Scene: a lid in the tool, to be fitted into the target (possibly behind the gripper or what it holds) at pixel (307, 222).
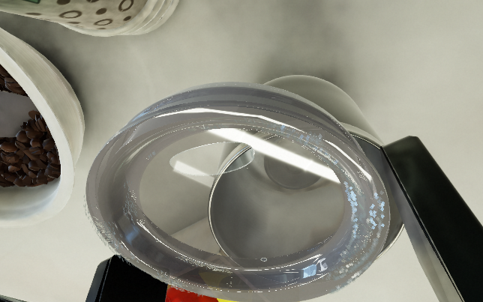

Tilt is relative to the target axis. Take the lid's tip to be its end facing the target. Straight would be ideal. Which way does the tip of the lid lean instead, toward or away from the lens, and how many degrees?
Toward the lens, 10°
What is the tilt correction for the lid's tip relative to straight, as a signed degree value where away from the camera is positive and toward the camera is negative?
+10°
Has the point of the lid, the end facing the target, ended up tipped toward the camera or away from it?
Toward the camera
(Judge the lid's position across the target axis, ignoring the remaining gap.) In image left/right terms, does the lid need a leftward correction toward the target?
No
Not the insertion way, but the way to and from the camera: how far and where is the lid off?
19.1 mm too close to the camera
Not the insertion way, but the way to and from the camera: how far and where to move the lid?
19.1 mm farther from the camera
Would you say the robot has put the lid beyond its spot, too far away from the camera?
No
